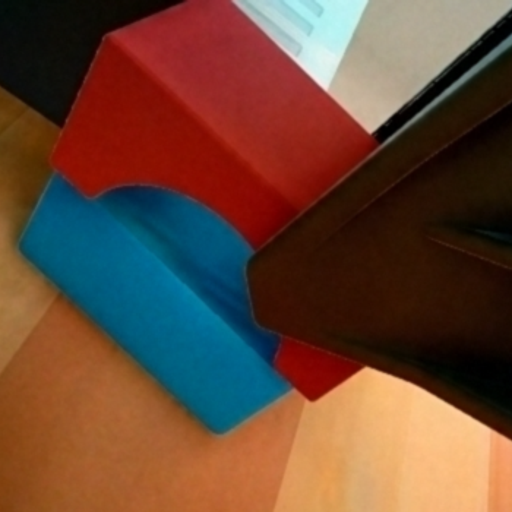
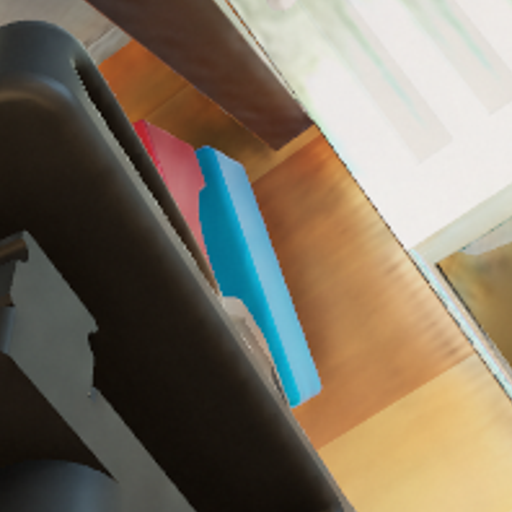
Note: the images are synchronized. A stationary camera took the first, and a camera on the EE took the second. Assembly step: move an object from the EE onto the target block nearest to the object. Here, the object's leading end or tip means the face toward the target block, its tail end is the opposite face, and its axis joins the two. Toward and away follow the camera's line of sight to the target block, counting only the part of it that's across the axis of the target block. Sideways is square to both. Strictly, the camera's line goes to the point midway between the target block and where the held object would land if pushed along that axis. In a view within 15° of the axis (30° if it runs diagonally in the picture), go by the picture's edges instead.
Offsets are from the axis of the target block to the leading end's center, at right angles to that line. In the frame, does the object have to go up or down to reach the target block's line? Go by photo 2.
It has to go up in the frame.
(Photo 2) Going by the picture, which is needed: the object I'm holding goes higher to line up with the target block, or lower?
higher
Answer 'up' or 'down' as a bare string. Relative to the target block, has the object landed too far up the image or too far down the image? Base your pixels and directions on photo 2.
down
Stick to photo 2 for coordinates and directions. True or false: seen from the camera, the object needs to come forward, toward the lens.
True
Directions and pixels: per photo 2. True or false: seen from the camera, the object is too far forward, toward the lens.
False
